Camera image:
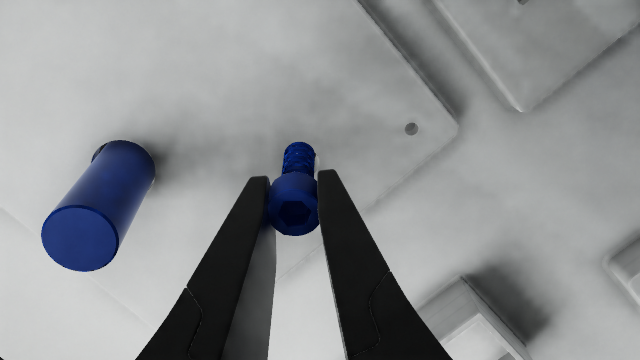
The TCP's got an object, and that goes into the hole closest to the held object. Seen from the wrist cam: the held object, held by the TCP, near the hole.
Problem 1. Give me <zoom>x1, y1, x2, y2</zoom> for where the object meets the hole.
<zoom>210, 50, 370, 210</zoom>
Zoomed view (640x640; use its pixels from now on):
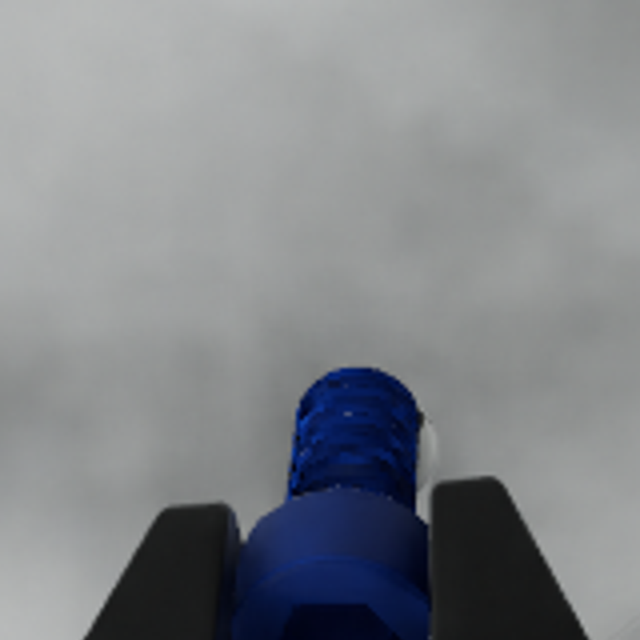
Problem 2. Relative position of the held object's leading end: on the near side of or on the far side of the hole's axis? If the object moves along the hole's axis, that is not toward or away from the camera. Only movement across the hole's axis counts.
Near side
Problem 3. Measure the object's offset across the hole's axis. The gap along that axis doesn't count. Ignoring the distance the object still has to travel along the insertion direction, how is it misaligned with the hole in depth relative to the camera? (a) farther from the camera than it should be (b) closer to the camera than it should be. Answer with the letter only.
b
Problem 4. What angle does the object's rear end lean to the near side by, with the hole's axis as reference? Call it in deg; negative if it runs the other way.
-7.7
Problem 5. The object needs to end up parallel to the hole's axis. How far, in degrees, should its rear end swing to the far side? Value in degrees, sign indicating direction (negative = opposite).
-7.7
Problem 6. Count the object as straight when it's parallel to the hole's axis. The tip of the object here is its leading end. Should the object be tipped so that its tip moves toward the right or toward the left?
Its tip should move toward the left.
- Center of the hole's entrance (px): (372, 452)
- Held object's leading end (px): (358, 417)
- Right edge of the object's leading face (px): (420, 411)
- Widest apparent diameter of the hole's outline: 127 px
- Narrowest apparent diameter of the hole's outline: 118 px
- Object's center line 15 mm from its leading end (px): (348, 533)
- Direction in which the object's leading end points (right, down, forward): [0.01, -0.50, 0.86]
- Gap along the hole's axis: 10 mm
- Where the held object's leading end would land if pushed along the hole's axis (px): (352, 369)
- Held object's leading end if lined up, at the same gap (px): (379, 504)
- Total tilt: 9.6 degrees
